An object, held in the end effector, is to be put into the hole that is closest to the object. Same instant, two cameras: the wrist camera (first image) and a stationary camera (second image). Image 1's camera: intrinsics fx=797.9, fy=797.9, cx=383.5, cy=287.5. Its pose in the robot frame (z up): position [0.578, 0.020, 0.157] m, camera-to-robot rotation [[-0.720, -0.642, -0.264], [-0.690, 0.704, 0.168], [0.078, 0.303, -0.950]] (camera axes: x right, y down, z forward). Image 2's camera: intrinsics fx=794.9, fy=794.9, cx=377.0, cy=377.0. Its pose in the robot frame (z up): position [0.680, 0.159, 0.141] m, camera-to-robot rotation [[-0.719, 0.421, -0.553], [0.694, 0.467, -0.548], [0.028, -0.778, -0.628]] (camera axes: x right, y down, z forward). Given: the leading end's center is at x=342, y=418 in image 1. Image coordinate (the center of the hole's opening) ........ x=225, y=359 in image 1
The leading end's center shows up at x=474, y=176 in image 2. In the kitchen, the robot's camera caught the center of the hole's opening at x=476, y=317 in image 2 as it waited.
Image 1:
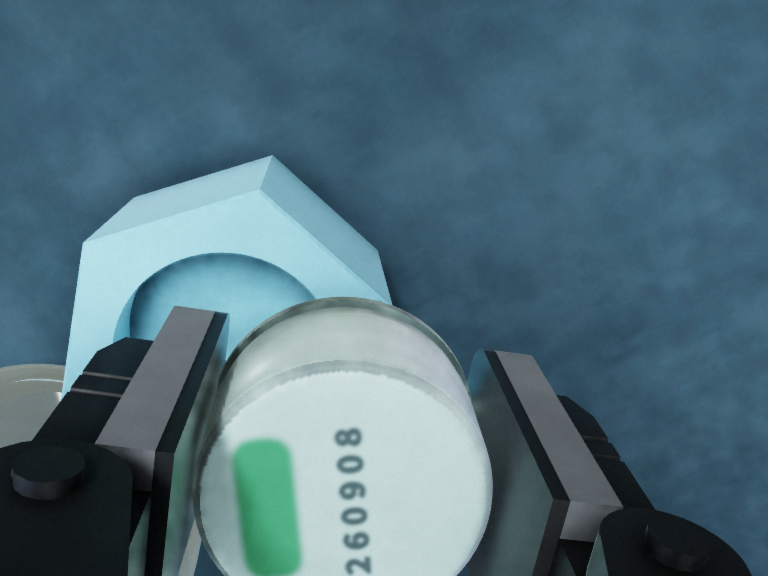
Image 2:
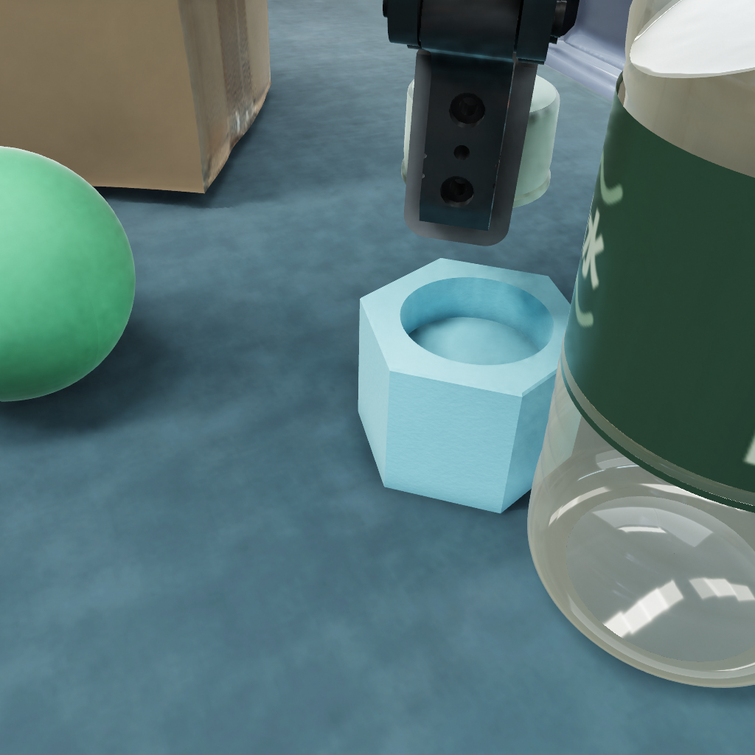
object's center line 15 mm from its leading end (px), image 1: x=343, y=478
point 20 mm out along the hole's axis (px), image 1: x=209, y=415
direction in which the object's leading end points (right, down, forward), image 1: [-0.06, -0.29, 0.95]
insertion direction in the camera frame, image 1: [-0.08, -0.30, 0.95]
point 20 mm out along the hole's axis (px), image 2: x=486, y=241
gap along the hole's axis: 27 mm
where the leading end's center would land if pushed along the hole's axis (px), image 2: x=463, y=276
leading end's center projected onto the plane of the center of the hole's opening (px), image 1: x=337, y=343
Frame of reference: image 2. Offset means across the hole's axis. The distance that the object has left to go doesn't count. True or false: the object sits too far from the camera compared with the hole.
True
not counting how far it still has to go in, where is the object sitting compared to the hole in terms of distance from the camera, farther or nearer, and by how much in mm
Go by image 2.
farther, 18 mm
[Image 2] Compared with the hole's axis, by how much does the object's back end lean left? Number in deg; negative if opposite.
0
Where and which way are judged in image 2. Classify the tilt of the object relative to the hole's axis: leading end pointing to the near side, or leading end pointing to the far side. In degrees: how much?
1° to the far side
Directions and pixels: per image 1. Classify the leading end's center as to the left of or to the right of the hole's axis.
right
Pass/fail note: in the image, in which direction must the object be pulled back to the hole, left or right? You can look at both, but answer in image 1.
Left
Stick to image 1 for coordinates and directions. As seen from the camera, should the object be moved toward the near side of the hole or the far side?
far
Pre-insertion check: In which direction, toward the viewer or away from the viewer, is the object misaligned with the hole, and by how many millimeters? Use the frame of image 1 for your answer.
Toward the viewer, 5 mm
